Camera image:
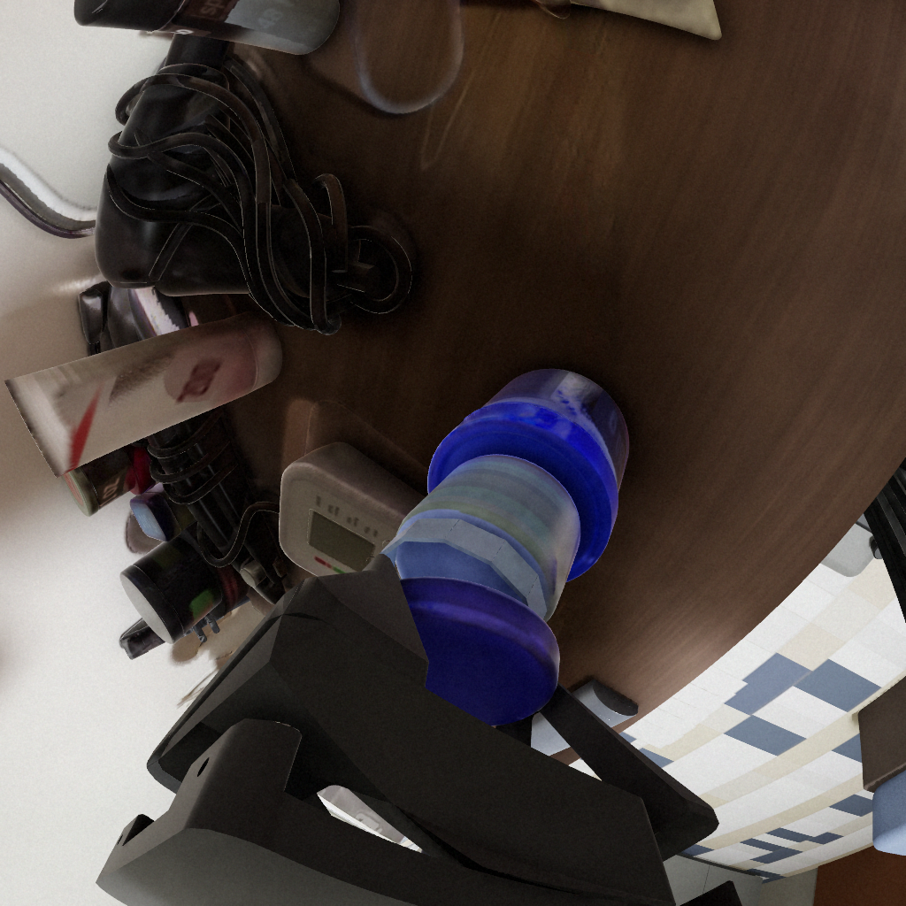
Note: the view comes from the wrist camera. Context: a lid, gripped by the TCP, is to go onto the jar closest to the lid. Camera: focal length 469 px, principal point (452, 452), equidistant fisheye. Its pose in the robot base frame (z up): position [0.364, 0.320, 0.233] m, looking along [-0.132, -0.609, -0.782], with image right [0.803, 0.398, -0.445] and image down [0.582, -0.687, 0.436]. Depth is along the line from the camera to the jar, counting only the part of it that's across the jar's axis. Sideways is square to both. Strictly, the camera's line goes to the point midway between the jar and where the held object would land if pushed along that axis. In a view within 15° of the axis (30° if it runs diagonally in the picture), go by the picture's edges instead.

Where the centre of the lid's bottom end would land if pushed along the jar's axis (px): (469, 624)
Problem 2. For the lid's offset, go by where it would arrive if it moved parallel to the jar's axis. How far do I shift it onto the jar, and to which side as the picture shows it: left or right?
7.4 mm to the left
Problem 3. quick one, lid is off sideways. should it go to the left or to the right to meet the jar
to the left
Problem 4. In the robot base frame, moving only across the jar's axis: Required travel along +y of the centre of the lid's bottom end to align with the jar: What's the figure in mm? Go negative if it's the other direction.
0.5
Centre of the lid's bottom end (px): (457, 643)
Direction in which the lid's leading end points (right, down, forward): [0.20, -0.48, 0.85]
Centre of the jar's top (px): (449, 608)
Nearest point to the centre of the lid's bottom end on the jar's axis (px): (436, 628)
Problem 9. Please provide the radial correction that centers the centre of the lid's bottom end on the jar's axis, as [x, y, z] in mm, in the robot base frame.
[-7.5, 0.5, 0.0]
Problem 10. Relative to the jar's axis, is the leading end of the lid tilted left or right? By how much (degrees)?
Left, 14°
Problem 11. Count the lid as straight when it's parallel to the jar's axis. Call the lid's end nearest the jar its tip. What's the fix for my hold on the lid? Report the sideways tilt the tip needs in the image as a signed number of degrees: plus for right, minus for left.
14°
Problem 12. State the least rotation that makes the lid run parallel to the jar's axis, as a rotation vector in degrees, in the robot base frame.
[6, -13, 0]
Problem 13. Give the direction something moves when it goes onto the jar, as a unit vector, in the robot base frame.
[0.00, 0.00, -1.00]
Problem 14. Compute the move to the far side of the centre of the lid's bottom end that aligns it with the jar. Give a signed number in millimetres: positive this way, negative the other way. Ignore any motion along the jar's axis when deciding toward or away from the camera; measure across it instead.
-1.3
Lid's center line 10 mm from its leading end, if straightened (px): (440, 668)
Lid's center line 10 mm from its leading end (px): (449, 671)
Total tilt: 15°
